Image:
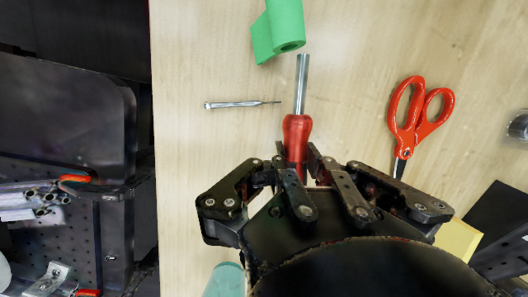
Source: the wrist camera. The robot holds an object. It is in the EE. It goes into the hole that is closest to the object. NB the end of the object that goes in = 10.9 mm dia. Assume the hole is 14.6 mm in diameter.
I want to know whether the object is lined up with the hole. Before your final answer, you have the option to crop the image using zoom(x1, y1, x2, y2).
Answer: zoom(250, 20, 350, 120)
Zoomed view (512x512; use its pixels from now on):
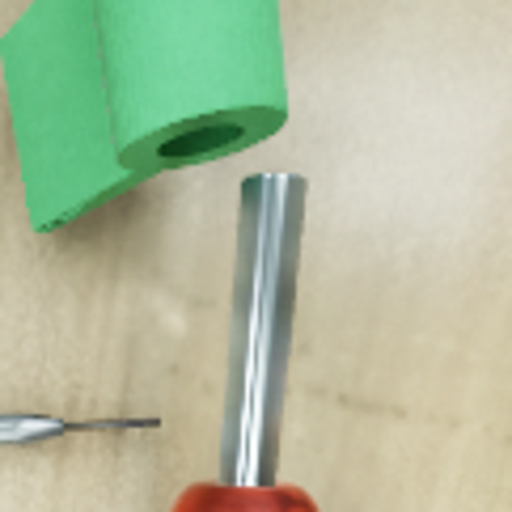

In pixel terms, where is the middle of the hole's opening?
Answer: [200, 141]

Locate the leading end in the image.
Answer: [274, 179]

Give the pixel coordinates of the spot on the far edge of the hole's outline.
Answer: [203, 153]

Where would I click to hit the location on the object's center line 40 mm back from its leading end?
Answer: [252, 432]

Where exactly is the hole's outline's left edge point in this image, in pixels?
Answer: [156, 153]

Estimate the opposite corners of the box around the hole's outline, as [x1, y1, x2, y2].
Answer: [156, 124, 244, 157]

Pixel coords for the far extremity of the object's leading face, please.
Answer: [273, 186]

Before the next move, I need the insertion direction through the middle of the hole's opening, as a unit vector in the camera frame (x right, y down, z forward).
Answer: [-0.18, -0.94, -0.27]

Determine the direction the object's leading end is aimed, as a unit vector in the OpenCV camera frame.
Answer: [0.02, -0.95, -0.32]

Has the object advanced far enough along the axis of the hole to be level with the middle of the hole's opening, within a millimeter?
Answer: no

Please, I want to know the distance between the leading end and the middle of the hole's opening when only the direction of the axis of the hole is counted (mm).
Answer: 8.6 mm

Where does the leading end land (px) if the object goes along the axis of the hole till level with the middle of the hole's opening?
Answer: [268, 120]

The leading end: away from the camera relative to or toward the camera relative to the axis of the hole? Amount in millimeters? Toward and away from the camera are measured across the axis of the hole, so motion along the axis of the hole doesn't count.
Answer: Hard to tell from this view: probably between 7.0 mm toward and 4.0 mm away. I'd look again from closer, or from another side.

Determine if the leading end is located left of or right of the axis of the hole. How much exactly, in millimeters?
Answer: right, 11.0 mm

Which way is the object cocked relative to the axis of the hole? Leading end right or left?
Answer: right

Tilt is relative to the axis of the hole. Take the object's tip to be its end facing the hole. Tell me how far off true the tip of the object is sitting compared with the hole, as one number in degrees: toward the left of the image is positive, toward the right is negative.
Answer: -12°
